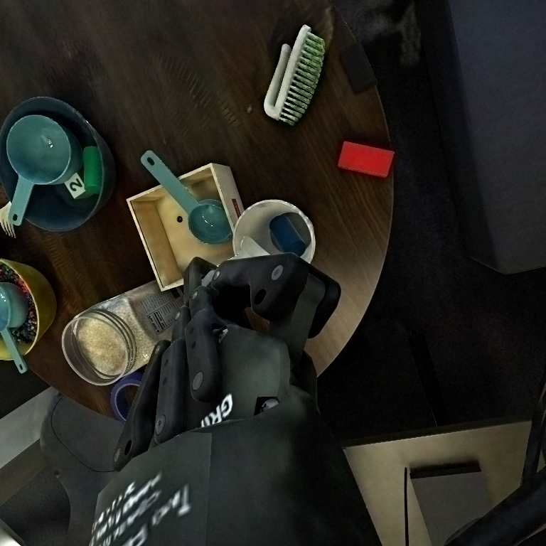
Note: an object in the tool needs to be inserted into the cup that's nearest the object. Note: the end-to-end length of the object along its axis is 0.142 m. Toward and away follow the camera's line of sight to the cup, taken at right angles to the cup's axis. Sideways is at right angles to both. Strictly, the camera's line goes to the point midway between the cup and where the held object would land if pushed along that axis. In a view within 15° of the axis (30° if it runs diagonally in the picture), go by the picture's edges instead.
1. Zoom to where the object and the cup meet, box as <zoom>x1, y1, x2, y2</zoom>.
<zoom>200, 160, 380, 340</zoom>
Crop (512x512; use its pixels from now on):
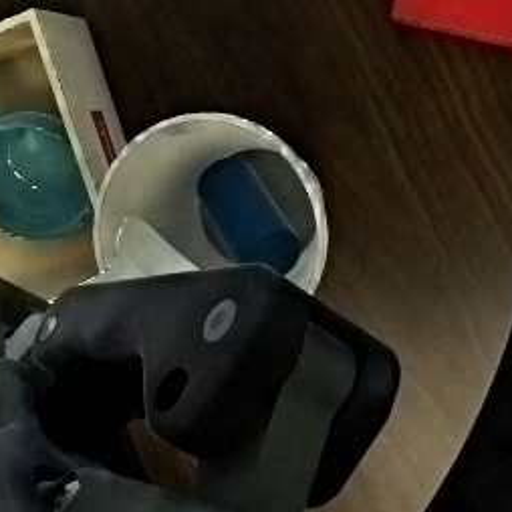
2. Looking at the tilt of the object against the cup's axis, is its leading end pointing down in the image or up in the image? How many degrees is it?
0°
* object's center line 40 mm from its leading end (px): (141, 273)
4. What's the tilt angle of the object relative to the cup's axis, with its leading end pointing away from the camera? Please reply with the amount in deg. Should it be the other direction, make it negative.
0
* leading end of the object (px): (176, 253)
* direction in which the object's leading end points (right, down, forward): [0.23, -0.22, 0.95]
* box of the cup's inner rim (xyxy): [99, 120, 317, 346]
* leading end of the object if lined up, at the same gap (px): (186, 246)
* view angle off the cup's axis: 16°
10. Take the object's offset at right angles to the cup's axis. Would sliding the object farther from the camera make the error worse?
Yes
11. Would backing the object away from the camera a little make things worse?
Yes
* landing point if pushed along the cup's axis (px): (196, 242)
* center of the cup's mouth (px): (205, 235)
